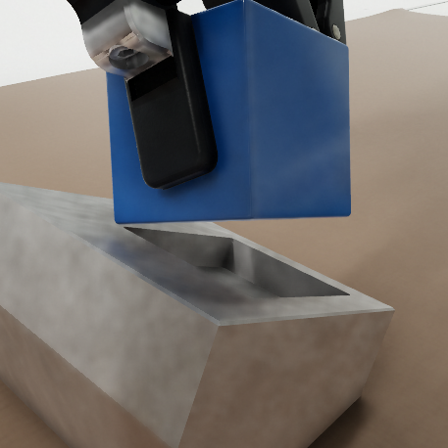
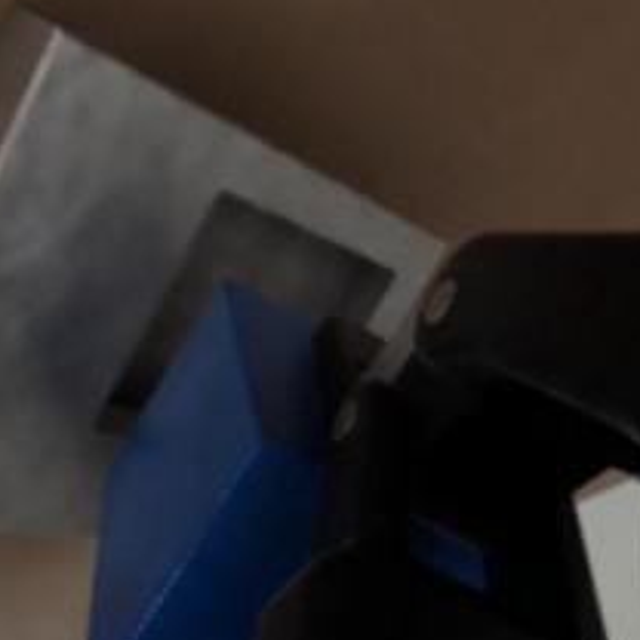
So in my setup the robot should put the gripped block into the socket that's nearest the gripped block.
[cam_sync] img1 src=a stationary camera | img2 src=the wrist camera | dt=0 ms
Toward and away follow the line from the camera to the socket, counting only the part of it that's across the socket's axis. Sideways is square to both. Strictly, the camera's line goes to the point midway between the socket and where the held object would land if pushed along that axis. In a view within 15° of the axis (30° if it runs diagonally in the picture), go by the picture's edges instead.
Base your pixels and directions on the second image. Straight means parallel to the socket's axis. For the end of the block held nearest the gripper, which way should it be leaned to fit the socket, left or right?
right
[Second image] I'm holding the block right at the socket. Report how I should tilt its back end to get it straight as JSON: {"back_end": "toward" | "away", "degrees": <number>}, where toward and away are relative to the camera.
{"back_end": "away", "degrees": 17}
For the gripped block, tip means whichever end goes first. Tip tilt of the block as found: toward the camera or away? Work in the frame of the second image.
As found, the tip is tilted 17° away from the camera.
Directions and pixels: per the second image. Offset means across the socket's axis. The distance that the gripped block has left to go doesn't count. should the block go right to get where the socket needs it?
yes
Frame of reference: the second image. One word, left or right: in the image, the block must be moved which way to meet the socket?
right
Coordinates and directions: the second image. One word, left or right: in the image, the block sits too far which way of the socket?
left
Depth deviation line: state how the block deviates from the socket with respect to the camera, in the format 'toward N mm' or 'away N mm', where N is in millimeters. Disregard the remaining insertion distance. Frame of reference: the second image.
away 6 mm
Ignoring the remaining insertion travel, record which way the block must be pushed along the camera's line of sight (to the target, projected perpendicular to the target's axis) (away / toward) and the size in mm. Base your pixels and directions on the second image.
Toward, 6 mm
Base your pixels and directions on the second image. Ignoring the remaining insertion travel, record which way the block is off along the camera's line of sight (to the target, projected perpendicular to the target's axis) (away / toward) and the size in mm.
Away, 6 mm
